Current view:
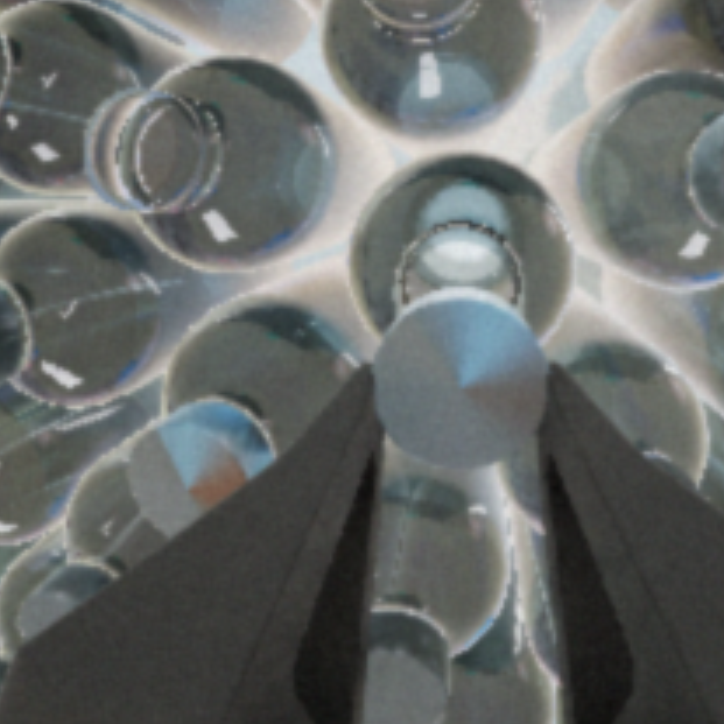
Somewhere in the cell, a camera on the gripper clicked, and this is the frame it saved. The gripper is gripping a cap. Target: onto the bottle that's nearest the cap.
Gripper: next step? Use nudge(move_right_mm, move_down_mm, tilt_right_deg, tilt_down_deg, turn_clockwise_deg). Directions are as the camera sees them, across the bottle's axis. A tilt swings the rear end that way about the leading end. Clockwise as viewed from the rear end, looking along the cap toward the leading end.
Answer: nudge(-0.2, -11.7, -1, 2, 0)
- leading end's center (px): (460, 364)
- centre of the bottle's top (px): (459, 296)
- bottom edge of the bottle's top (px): (459, 361)
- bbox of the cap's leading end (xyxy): [382, 287, 537, 437]
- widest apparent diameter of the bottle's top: 134 px
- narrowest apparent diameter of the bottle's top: 130 px
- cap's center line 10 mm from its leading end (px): (460, 377)
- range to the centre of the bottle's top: 12.2 cm
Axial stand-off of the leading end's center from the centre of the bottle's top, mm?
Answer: Can't tell exactly from nearly end-on: about 1 to 14 mm. A side view would help.
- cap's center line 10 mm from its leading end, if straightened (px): (459, 379)
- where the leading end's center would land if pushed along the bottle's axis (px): (460, 358)
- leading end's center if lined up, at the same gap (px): (459, 299)
